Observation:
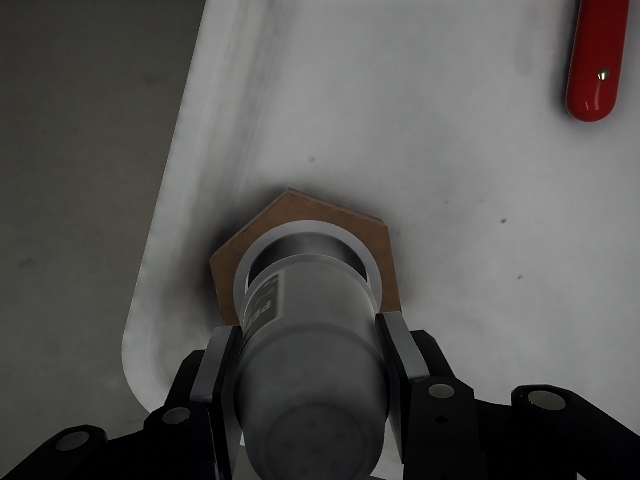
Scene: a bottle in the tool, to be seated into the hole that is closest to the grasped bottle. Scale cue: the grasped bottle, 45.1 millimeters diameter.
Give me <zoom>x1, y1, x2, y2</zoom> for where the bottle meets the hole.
<zoom>160, 170, 470, 480</zoom>
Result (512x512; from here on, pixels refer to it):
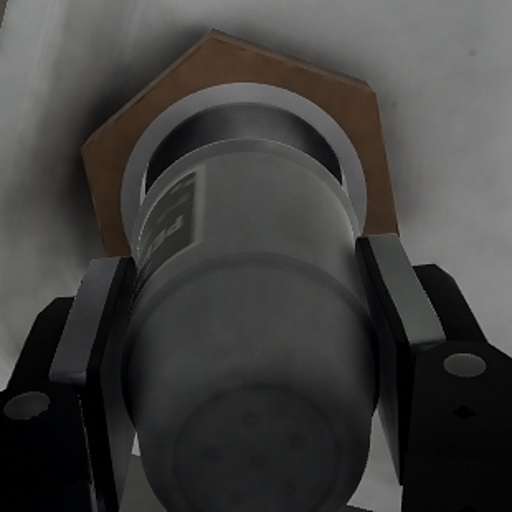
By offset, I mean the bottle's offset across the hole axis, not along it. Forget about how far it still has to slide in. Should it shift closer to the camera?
Yes
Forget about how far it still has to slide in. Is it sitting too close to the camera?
No
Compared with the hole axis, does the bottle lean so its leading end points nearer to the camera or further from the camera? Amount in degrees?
0 deg
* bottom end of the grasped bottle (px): (246, 246)
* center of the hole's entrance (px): (244, 204)
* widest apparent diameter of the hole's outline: 208 px
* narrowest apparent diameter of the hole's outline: 198 px
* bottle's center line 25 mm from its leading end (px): (248, 298)
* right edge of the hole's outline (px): (348, 202)
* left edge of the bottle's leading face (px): (132, 249)
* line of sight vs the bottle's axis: 20 deg
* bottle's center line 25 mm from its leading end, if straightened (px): (247, 296)
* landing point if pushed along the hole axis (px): (245, 214)
